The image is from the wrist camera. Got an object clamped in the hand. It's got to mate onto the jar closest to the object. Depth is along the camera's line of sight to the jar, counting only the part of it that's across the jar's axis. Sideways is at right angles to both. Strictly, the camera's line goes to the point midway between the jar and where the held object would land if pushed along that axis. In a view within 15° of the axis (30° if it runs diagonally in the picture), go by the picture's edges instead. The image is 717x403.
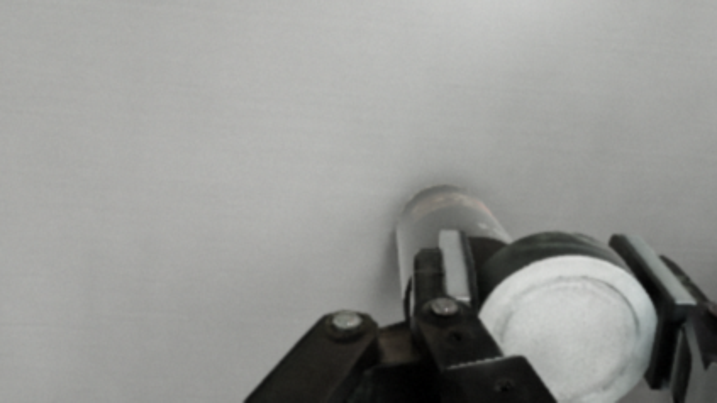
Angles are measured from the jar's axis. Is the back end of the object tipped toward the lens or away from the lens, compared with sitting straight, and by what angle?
Away from the lens, 9°
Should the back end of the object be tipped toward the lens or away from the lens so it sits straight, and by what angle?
Toward the lens, 9°
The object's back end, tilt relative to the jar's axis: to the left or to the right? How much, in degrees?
left, 6°
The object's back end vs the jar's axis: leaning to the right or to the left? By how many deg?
left, 6°
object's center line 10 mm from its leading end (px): [561, 335]
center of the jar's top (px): [474, 304]
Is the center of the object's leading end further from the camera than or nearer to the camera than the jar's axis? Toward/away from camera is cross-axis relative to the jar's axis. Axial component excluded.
nearer
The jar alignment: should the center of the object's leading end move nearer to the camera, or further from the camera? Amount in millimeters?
further, 3.3 mm
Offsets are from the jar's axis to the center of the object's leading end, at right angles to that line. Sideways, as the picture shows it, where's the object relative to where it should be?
Too far right
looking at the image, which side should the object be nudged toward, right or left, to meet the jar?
left
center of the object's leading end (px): [550, 310]
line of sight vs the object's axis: 35°
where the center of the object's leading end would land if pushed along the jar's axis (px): [520, 267]
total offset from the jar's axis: 17.0 mm
